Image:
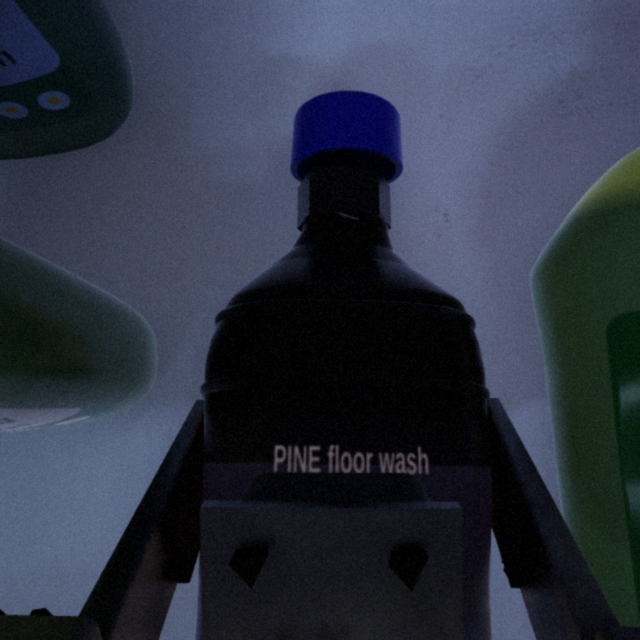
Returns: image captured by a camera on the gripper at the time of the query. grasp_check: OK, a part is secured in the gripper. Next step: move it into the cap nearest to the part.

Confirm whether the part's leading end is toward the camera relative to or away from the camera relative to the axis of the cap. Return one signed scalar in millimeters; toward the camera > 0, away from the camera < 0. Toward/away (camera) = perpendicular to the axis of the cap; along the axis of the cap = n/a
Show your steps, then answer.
Leading end at (343, 186), cap at (346, 171)
Gap along the axis ≈ 2.4 mm
Pushed straight in, it lands at (343, 179)
Its miss has a component of 7.3 px away from the camera
Scale that way ≈ 1.35 px/mm
Offset = 7.3 / 1.35 = 5.4 mm
Final answer: -5.4
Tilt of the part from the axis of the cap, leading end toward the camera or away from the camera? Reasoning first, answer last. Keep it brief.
If it were straight, the part would be seen about 68° from end-on
It's seen about 61° from end-on
Its tail end leans 68 - 61 = 7° toward the camera, so its leading end points away from the camera
Final answer: Away
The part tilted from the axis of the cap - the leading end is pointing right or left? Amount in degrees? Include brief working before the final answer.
Leading end at (343, 186)
50 mm back along its center line: (343, 350)
If it were straight, that would be at (342, 353)
The difference has a component of 1.3 px right
At about 3.57 px/mm, that's 1.3 / 3.57 = 0.4 mm
Its tail end leans asin(0.4 / 50) = 0° that way
Final answer: 0 degrees
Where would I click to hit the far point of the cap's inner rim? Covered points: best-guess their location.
(345, 190)
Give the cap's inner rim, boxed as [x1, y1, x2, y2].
[297, 150, 395, 189]
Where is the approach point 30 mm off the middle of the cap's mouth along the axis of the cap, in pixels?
(345, 273)
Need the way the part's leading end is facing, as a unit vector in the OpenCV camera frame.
[0.01, -0.96, 0.27]
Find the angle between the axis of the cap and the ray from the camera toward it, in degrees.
67 degrees
